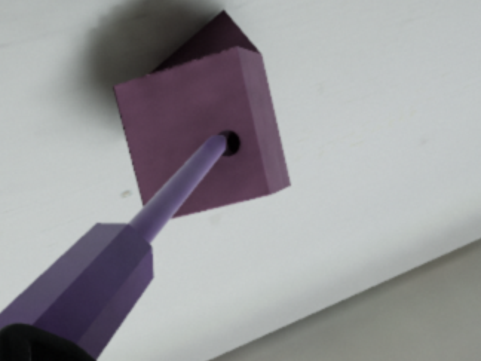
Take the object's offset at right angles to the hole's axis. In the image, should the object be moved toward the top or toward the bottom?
Bottom
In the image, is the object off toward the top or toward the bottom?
Top
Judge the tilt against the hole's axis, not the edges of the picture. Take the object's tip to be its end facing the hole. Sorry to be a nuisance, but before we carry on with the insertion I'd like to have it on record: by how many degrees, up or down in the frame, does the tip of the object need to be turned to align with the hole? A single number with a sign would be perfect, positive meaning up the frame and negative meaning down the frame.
-9°
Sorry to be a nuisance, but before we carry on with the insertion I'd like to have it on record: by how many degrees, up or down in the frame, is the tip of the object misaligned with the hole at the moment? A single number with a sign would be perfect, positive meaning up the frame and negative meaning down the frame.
+9°
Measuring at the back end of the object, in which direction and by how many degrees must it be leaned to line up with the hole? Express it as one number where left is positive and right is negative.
+5°
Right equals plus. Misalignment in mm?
-1 mm
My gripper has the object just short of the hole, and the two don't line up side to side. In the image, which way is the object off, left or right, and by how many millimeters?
Left, 1 mm
